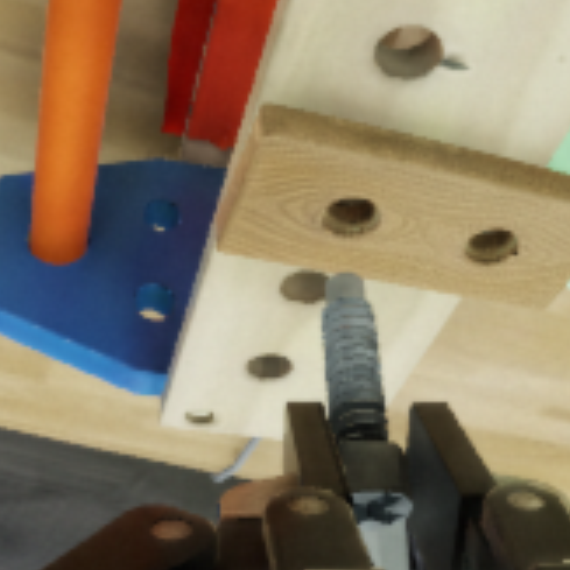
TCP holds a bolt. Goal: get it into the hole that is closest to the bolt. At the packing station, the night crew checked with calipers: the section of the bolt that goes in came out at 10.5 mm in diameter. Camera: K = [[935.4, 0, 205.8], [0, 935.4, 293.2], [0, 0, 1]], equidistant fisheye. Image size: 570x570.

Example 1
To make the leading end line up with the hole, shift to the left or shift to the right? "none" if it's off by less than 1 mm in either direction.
Right
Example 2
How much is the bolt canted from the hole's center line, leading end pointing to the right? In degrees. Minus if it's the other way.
-1
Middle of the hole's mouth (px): [351, 218]
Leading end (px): [344, 283]
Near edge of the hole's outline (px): [349, 199]
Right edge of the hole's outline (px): [380, 216]
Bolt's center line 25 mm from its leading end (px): [354, 384]
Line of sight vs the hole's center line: 49°
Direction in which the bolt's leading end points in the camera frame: [0.01, -0.79, 0.61]
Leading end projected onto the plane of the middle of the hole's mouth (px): [338, 213]
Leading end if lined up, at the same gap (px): [357, 288]
